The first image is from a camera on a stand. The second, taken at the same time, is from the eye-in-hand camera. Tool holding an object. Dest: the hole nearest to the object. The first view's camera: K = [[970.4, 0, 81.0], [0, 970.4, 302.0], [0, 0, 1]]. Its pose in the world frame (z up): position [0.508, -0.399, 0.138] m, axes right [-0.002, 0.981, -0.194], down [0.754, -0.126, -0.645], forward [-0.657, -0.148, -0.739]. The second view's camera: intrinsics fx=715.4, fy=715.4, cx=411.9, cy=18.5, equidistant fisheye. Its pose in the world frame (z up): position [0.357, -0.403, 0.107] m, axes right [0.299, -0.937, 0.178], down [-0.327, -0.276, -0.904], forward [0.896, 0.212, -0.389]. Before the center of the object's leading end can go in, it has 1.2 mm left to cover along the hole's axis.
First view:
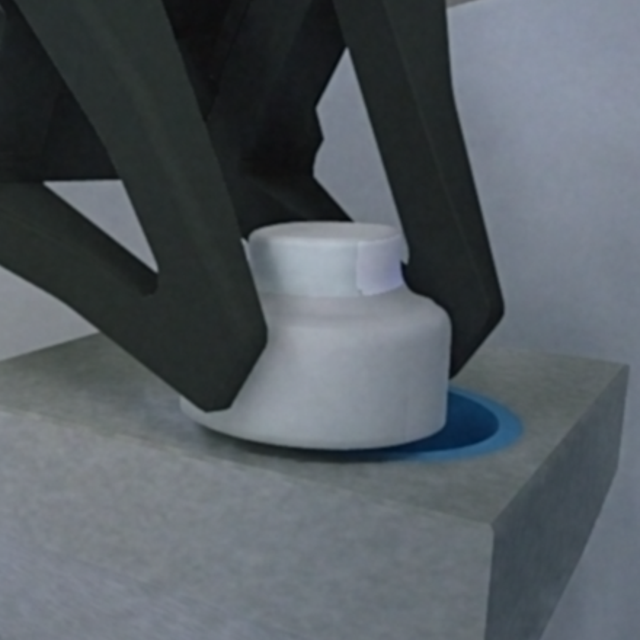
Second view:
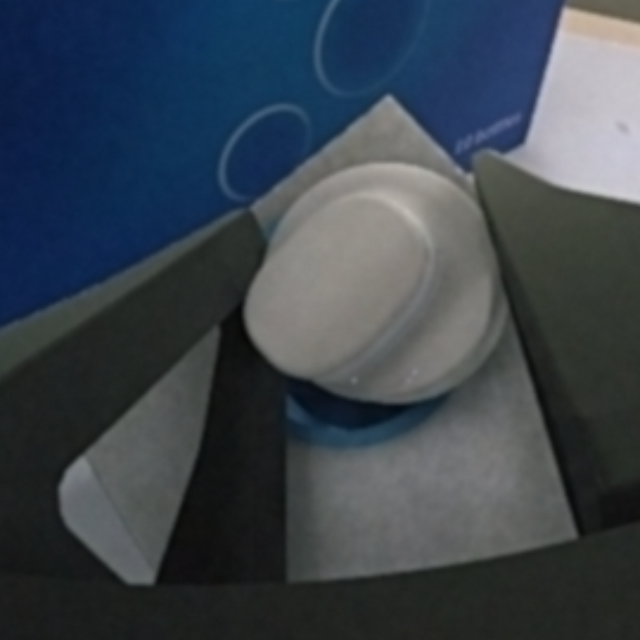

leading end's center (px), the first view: (308, 411)
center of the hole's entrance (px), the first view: (357, 408)
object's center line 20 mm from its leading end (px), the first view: (314, 259)
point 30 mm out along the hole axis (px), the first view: (371, 188)
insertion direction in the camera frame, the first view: [-0.01, 0.98, 0.19]
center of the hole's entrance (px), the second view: (341, 317)
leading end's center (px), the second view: (397, 293)
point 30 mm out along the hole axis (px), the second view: (268, 273)
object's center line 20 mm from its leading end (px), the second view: (363, 266)
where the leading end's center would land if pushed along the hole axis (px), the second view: (399, 295)
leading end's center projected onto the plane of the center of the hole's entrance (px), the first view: (308, 420)
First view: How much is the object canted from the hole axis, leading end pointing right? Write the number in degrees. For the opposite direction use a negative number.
0.7
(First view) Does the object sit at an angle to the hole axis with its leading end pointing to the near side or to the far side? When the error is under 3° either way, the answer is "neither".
neither
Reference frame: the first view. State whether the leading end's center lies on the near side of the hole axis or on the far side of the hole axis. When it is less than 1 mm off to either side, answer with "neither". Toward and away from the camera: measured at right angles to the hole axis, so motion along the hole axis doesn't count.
near side
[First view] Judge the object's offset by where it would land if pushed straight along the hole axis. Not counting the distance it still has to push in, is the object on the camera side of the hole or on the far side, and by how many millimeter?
On the camera side, 7 mm.
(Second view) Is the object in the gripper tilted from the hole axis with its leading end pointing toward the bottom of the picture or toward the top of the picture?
up
